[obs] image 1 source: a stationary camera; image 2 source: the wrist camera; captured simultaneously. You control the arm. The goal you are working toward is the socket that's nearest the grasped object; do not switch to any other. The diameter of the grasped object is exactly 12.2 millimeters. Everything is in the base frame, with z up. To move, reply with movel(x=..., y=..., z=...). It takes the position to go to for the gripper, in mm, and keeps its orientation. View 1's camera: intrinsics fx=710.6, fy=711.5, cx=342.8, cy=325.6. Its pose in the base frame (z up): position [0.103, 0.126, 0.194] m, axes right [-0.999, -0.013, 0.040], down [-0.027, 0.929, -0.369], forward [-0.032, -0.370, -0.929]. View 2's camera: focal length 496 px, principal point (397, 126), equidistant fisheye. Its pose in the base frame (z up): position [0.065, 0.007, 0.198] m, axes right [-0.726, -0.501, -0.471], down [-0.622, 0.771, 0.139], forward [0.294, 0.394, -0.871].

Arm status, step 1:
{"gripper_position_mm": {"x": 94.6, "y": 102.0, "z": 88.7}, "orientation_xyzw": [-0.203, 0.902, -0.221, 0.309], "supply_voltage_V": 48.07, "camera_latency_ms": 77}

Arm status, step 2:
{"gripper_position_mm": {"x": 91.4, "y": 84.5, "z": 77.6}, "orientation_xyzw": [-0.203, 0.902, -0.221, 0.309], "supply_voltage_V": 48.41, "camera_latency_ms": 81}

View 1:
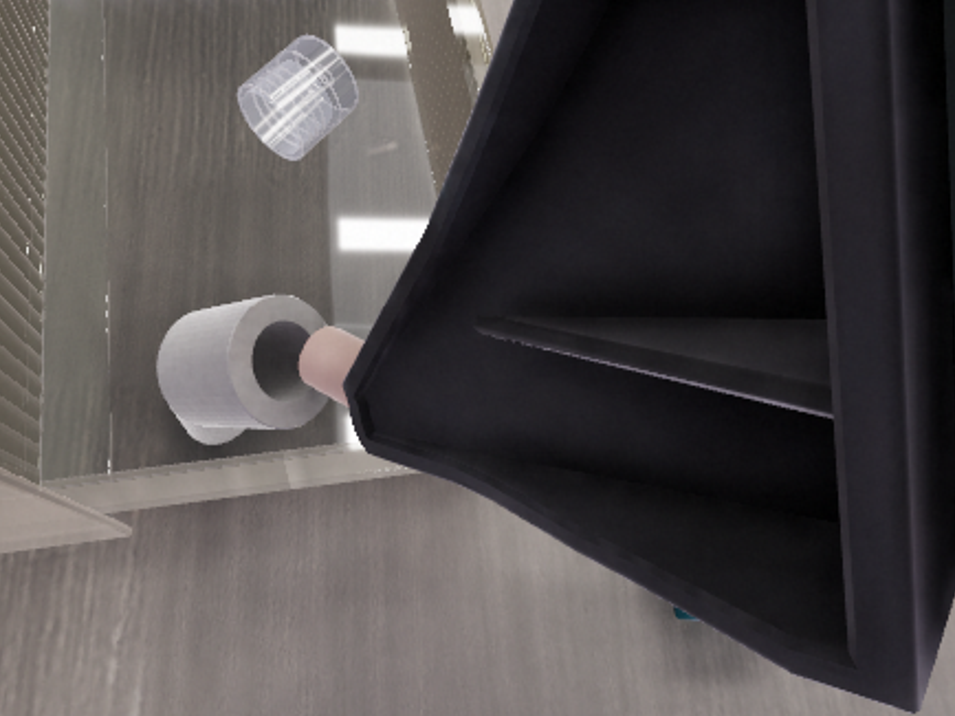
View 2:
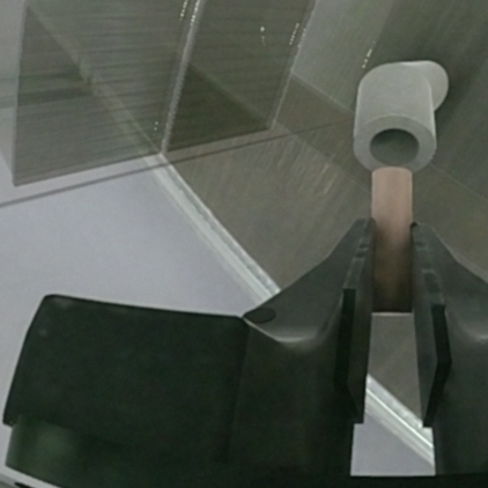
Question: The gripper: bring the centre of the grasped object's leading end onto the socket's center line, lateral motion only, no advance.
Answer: movel(x=90.8, y=84.6, z=77.0)
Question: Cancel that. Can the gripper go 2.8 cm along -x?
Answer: movel(x=63.4, y=84.5, z=77.6)
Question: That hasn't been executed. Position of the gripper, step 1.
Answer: {"x": 94.6, "y": 102.0, "z": 88.7}
